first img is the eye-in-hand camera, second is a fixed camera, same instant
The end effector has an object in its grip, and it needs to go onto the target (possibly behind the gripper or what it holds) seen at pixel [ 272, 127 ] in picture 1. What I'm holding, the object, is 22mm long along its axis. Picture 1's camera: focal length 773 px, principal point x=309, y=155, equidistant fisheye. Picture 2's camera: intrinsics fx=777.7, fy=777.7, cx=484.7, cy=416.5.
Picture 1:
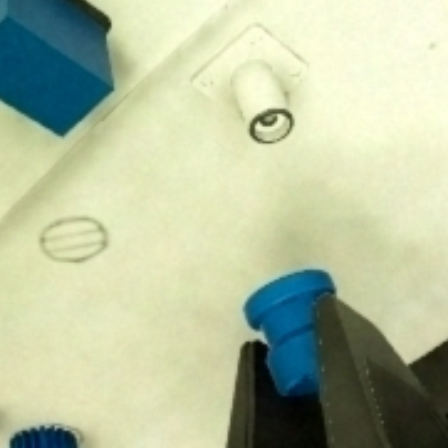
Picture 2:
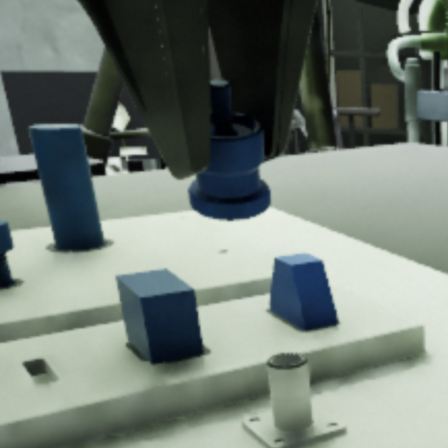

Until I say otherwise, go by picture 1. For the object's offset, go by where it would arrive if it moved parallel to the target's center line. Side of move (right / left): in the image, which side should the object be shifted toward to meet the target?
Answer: Right

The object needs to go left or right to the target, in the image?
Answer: Right

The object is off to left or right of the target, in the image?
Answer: Left

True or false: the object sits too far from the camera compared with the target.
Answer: True

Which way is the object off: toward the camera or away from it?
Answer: Away from the camera, 1.8 mm.

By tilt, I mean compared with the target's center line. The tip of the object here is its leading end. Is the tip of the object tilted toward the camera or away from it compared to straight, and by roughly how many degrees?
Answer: Toward the camera, 15°
